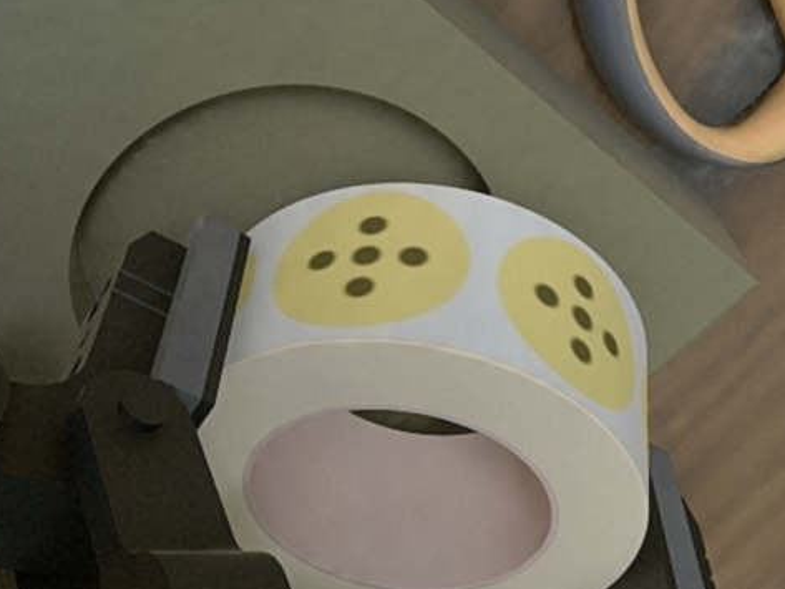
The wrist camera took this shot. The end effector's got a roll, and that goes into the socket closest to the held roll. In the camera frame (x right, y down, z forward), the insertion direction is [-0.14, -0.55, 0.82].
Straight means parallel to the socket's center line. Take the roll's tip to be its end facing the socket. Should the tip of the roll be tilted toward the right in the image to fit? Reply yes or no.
no
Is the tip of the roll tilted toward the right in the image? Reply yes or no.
yes
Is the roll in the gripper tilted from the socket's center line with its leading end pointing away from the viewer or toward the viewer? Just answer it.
Toward
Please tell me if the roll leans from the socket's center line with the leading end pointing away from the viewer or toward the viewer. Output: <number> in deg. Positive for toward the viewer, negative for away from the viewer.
+9.6
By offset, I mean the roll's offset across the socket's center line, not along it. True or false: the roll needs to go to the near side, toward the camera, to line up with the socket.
True
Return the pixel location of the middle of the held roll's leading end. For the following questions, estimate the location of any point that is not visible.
x=424, y=350
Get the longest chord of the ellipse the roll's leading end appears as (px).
439
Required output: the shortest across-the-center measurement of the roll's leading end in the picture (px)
296
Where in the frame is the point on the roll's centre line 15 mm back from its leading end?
x=411, y=431
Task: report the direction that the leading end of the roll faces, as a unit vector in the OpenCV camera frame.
[0.12, -0.70, 0.71]
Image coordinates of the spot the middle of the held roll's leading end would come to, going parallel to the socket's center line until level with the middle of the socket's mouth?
x=408, y=281
